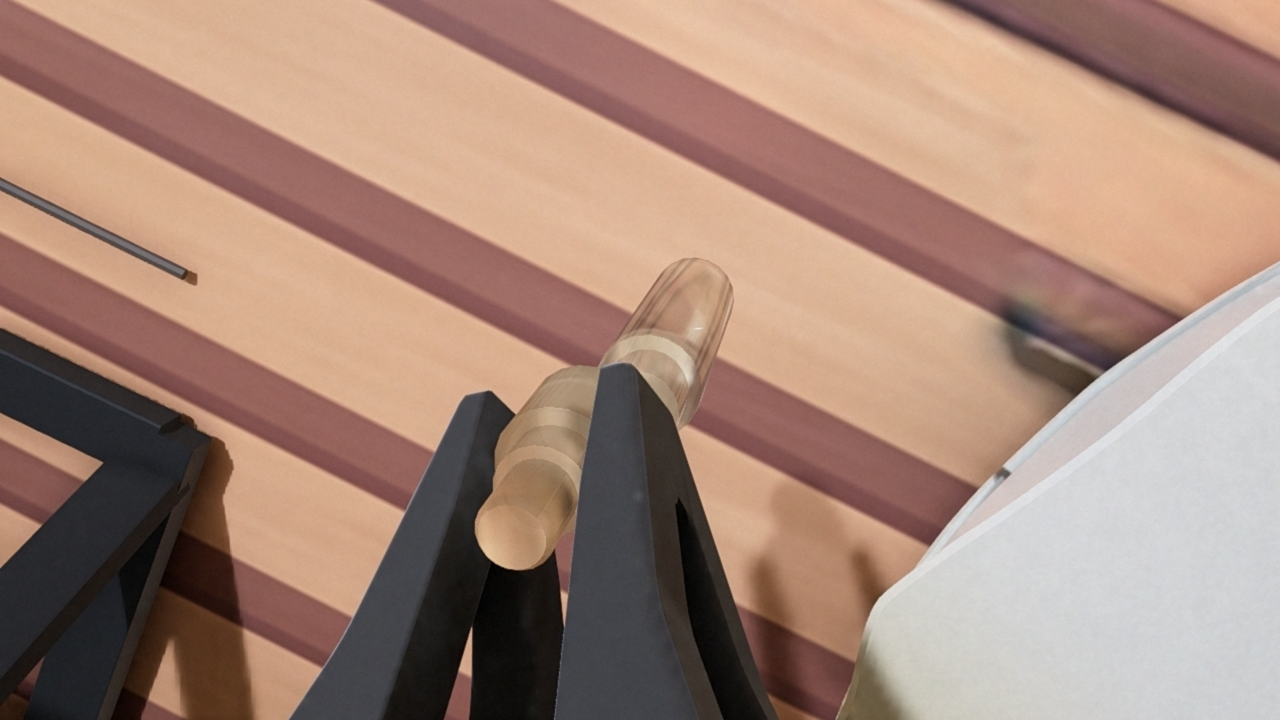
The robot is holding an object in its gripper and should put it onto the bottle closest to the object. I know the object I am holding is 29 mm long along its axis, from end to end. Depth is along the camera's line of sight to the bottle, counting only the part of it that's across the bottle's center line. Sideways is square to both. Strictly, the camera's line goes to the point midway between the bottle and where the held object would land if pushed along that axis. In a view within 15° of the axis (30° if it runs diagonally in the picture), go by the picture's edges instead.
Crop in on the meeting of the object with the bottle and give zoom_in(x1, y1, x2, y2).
zoom_in(480, 250, 790, 560)
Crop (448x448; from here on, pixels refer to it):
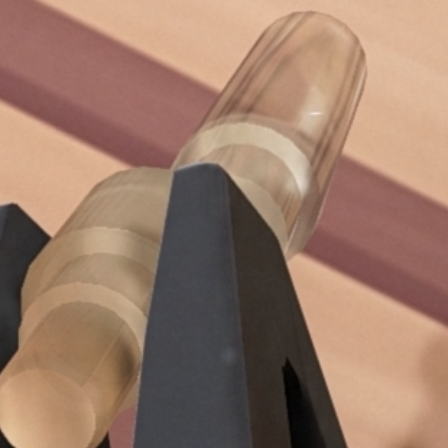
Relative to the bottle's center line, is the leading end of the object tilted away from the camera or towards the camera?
Towards
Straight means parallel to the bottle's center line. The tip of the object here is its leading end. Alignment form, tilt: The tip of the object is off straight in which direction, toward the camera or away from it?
The tip is off straight by 6° toward the camera.
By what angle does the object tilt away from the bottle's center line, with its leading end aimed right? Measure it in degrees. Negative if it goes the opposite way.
1
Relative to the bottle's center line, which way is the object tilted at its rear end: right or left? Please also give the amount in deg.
Left, 1°
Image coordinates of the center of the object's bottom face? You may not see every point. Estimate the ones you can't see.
(154, 248)
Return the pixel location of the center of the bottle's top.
(224, 234)
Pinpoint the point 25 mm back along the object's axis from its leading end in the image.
(62, 388)
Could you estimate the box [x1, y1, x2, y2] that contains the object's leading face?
[71, 167, 239, 326]
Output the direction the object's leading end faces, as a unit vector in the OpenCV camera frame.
[0.21, -0.33, 0.92]
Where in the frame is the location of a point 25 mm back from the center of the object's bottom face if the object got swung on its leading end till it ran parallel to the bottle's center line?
(83, 360)
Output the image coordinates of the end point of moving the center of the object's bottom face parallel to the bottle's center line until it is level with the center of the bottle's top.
(169, 225)
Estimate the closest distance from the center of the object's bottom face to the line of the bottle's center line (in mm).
4.7 mm
